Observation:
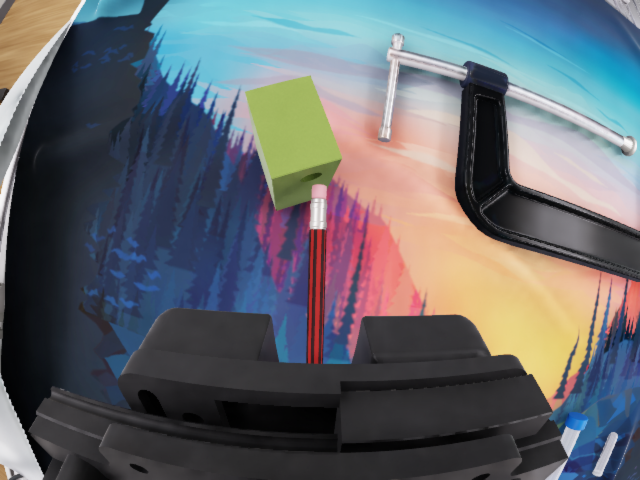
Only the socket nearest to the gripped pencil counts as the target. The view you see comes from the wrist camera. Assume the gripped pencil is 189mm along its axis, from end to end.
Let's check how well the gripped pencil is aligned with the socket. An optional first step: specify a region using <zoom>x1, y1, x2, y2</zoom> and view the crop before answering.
<zoom>280, 150, 400, 270</zoom>
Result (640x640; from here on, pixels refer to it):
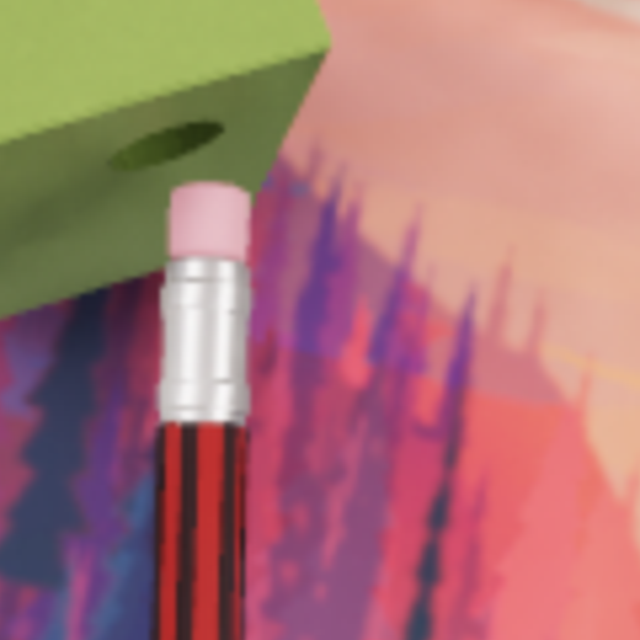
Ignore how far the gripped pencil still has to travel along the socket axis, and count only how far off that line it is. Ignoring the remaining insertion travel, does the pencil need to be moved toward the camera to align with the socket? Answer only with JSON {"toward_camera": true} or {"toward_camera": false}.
{"toward_camera": false}
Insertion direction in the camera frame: [-0.32, -0.95, 0.07]
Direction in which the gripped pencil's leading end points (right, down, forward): [0.03, -1.00, 0.07]
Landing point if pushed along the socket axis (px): x=186, y=122
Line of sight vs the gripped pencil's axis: 77°
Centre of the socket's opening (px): x=166, y=146
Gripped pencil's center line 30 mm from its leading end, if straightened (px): x=314, y=497
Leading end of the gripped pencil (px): x=209, y=189
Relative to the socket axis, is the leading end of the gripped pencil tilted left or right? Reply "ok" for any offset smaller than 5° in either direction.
Right
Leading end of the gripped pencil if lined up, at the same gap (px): x=188, y=211
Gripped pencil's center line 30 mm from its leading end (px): x=200, y=515
